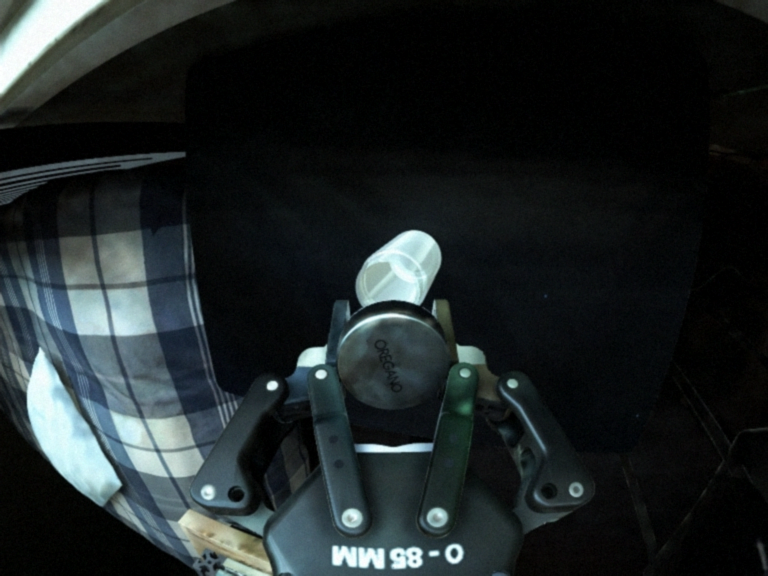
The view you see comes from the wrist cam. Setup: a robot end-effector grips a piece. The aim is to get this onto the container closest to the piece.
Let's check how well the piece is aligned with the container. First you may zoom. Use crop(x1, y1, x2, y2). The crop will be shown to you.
crop(280, 200, 500, 420)
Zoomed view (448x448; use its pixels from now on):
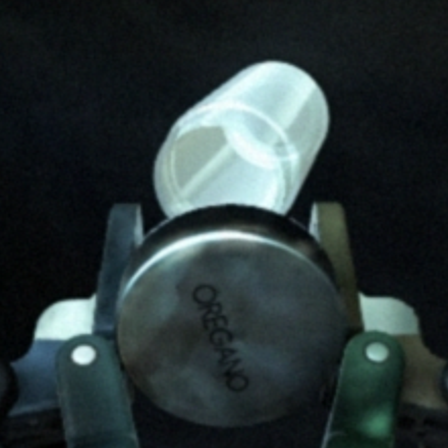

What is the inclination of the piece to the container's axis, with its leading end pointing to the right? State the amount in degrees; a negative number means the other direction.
-15

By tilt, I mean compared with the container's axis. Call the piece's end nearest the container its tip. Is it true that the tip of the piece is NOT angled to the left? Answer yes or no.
no
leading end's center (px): (229, 302)
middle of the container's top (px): (217, 183)
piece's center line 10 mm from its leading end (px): (230, 329)
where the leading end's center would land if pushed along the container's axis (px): (284, 196)
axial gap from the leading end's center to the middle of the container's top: 63.1 mm
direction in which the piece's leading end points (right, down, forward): [0.00, -0.37, 0.93]
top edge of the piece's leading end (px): (230, 201)

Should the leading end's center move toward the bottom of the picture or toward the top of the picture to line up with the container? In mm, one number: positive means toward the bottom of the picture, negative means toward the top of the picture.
-1.9
